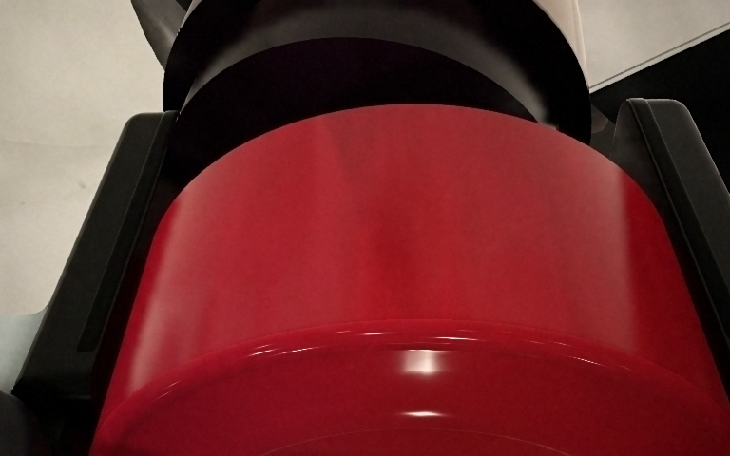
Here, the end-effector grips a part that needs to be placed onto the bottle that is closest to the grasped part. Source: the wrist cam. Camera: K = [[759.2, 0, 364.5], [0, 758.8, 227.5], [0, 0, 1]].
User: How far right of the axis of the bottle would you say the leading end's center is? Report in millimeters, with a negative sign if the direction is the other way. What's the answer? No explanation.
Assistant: 6
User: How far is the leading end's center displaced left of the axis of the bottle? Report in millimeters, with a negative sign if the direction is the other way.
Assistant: -6
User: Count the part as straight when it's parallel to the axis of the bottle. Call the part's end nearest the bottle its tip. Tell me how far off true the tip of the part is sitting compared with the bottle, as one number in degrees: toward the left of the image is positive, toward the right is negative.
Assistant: 5.0°
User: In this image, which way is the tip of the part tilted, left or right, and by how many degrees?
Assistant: Left, 5.0 degrees
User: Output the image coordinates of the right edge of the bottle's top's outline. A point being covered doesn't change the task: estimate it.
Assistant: x=562, y=235
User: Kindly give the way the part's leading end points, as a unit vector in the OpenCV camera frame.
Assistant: [0.02, -0.72, 0.70]
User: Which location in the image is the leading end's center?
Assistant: x=406, y=307
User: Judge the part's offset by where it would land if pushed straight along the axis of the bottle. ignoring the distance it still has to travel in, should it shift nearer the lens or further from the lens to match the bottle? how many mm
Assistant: nearer the lens, 2 mm
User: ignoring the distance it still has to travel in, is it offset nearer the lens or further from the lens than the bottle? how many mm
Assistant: further from the lens, 2 mm
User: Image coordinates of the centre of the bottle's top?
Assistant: x=361, y=211
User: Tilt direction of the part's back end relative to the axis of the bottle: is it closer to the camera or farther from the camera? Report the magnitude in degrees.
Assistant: 0.5° closer
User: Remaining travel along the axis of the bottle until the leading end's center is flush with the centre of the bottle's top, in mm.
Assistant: 10 mm
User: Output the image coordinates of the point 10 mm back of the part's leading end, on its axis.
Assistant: x=408, y=396
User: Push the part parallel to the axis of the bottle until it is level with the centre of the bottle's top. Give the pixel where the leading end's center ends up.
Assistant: x=413, y=230
